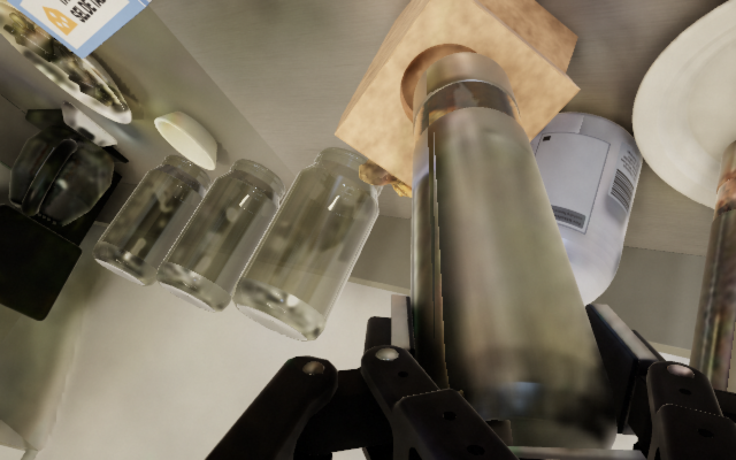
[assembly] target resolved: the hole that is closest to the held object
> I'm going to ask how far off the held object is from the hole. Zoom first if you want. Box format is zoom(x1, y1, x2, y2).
zoom(270, 0, 670, 400)
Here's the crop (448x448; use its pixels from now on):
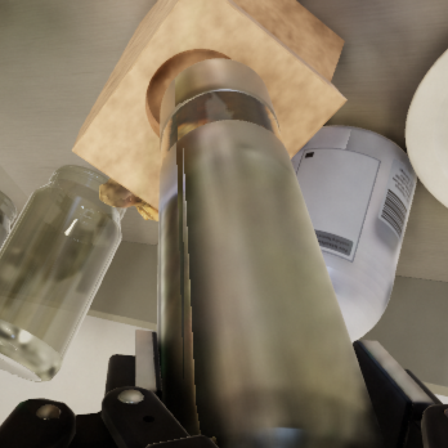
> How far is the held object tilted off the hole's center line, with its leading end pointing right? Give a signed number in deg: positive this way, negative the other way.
+2
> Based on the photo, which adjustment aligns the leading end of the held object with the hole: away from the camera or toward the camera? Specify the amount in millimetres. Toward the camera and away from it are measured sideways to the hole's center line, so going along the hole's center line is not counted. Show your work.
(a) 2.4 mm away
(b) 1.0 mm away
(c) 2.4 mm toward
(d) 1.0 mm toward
Leading end at [214, 110], hole at [197, 102]
Gap along the axis ≈ 27.3 mm
Pushed straight in, it lands at [210, 95]
Its miss has a component of 4.3 px toward the camera
Scale that way ≈ 1.81 px/mm
Offset = 4.3 / 1.81 = 2.4 mm
Final answer: a
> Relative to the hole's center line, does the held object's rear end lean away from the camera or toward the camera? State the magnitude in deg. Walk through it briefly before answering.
If it were straight, the held object would be seen about 18° from end-on
It's seen about 26° from end-on
Its rear end leans 26 - 18 = 8° away from the camera, so its leading end points toward the camera
Final answer: Away, 8°
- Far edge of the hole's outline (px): [206, 151]
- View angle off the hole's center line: 17°
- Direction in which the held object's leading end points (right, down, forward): [0.08, -0.64, 0.77]
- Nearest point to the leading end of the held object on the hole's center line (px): [199, 118]
